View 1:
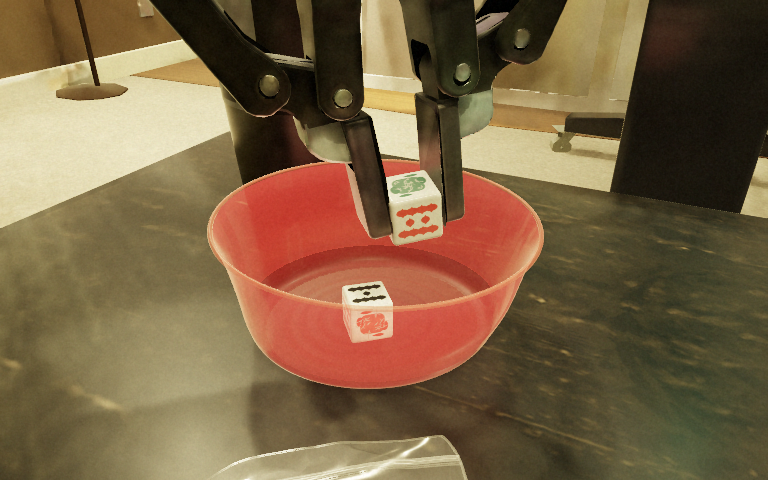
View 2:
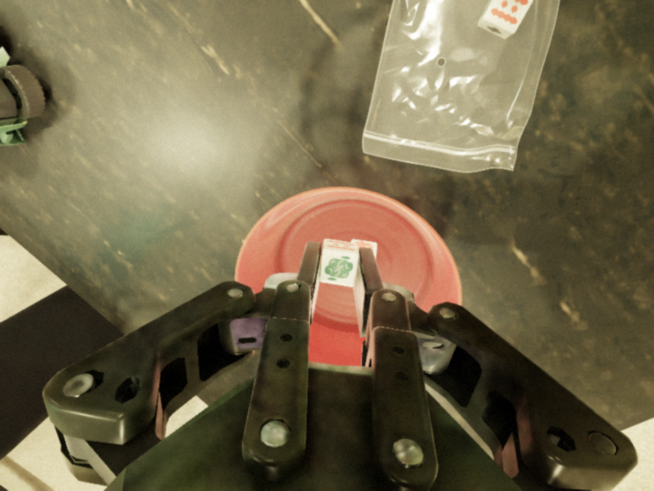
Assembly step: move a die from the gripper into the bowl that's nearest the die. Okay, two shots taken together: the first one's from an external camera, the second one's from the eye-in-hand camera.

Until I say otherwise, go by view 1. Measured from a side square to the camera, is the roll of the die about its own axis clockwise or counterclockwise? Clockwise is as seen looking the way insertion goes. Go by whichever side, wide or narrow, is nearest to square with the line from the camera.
Counterclockwise
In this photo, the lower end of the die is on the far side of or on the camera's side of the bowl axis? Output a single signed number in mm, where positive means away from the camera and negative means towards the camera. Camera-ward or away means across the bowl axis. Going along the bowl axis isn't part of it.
-26
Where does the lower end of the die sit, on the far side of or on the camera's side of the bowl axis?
Camera's side
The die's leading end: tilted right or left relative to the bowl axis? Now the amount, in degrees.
Right, 6 degrees
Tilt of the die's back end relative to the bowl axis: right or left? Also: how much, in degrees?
Left, 6 degrees
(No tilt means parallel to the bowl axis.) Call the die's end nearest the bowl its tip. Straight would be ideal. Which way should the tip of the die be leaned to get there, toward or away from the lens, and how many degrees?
Toward the lens, 9°
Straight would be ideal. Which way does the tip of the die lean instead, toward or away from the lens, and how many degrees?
Away from the lens, 9°
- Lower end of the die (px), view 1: (411, 228)
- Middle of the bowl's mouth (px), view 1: (376, 214)
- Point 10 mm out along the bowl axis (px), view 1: (377, 189)
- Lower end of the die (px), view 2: (338, 256)
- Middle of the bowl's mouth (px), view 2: (341, 300)
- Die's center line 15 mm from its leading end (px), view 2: (338, 267)
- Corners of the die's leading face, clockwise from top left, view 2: (323, 237), (357, 242), (352, 274), (319, 270)
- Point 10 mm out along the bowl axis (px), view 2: (339, 310)
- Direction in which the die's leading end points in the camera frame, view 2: [0.02, -0.28, 0.96]
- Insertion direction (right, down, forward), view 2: [0.17, -0.36, 0.92]
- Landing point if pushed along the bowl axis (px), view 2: (340, 250)
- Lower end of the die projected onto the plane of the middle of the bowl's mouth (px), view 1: (410, 250)
